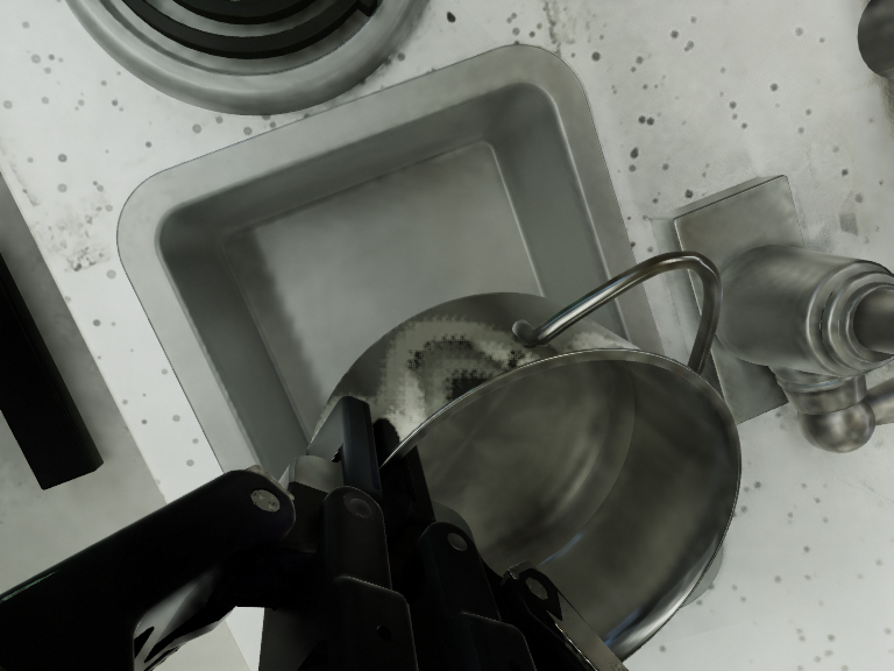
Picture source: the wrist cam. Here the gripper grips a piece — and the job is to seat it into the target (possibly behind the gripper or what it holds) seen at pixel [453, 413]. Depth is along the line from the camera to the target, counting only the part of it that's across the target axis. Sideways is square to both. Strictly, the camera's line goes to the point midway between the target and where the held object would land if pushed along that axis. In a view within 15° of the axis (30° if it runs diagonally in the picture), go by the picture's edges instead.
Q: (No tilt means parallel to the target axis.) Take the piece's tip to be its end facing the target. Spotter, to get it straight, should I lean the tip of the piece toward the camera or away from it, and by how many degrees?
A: Away from the camera, 20.4°

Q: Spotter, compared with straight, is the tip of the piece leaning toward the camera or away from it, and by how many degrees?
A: Toward the camera, 20.4°

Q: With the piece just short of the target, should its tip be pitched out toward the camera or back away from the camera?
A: Back away from the camera

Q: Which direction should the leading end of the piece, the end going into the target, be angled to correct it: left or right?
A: right

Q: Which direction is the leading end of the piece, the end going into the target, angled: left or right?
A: left
